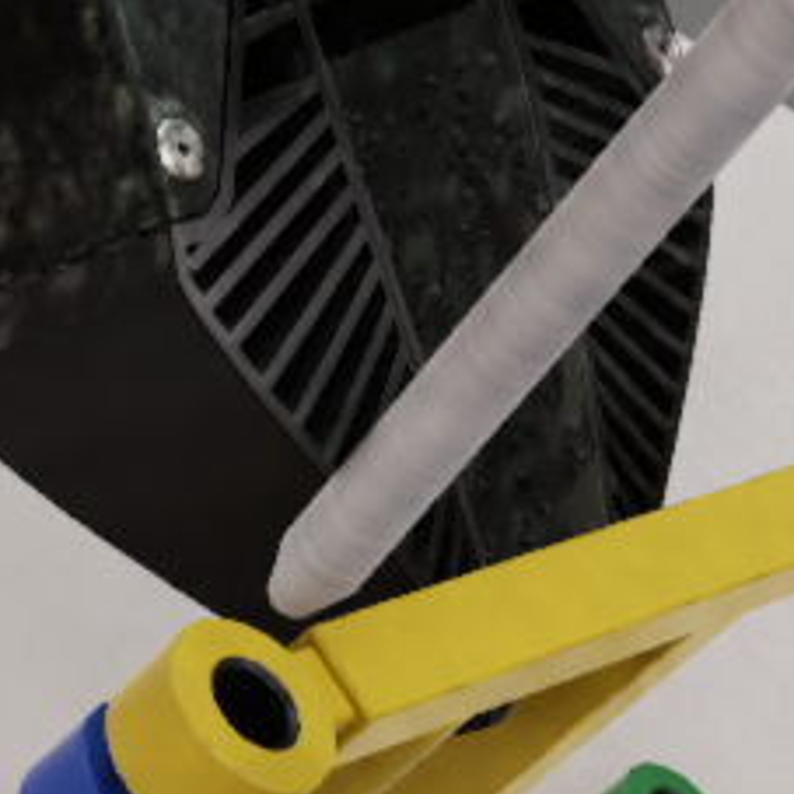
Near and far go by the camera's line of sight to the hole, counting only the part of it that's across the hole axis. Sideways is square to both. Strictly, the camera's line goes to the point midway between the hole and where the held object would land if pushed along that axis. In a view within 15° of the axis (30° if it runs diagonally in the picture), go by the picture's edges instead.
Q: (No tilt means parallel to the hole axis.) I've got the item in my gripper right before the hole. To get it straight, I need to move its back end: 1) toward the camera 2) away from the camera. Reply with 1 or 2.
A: 2
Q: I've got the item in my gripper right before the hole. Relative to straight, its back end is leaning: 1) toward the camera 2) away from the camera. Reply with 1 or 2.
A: 1
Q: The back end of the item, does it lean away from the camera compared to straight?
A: No
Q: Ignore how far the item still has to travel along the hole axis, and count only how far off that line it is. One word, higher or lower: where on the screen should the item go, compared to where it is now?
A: lower
